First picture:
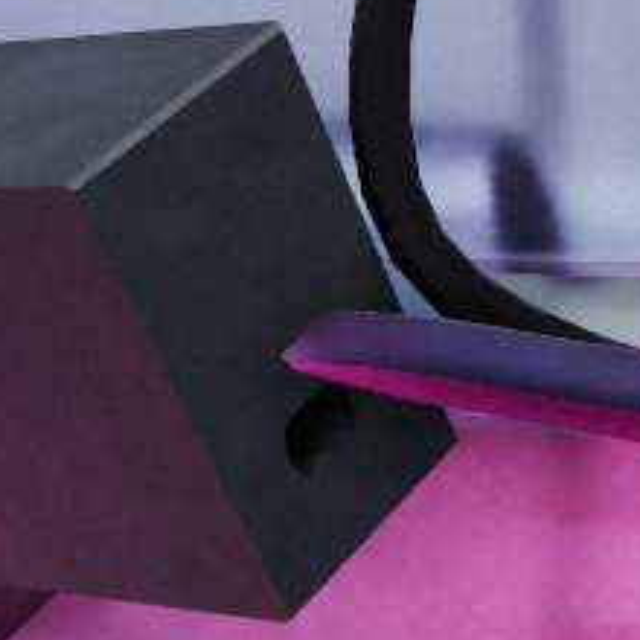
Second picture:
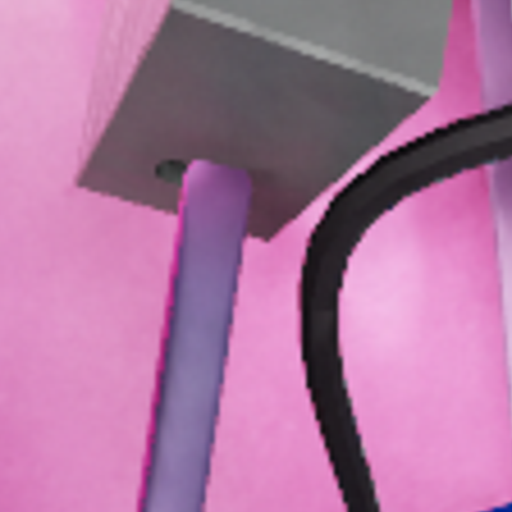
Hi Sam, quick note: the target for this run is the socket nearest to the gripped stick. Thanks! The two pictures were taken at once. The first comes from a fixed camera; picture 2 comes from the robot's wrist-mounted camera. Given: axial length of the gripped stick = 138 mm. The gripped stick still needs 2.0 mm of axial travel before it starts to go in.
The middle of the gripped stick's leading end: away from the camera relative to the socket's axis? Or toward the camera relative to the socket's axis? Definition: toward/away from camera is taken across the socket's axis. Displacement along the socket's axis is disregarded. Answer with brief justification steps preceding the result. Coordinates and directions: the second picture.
The second picture: leading end at (220, 166), socket at (193, 177)
The first picture: leading end at (303, 337), socket at (321, 429)
Let g be the gap along the axis, d the offset away from the second picture's camera, and s the offset to the right in the second picture
s ≈ 2.7 mm
In the second picture it looks -1.6 mm out along the axis: 0.91 g + 0.42 d = -1.6
In the first picture it looks -7.0 mm across the axis (down is positive): 0.61 d - 0.79 s = -7.0
Solving: g = 1.9 mm, d = -8.0 mm
Answer: Toward

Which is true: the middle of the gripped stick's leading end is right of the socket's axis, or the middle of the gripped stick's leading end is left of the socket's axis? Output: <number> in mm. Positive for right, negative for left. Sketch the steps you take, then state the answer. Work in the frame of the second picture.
Leading end at (220, 166), socket at (193, 177)
Gap along the axis ≈ 2.0 mm
Pushed straight in, it lands at (223, 147)
Its miss has a component of 25.5 px right
Scale that way ≈ 9.34 px/mm
Offset = 25.5 / 9.34 = 2.7 mm
Answer: 2.7

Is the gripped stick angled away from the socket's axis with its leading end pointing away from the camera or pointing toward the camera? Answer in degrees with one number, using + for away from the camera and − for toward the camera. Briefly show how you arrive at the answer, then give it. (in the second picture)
If it were straight, the gripped stick would be seen about 64° from end-on
It's seen about 76° from end-on
Its tail end leans 76 - 64 = 12° away from the camera, so its leading end points toward the camera
Answer: -12
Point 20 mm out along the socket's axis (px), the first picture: (516, 441)
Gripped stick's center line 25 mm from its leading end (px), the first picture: (585, 386)
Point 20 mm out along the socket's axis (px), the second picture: (164, 352)
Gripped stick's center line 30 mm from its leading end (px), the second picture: (178, 455)
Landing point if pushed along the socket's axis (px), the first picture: (284, 336)

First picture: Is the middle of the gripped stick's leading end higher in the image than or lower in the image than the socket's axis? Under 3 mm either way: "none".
Higher
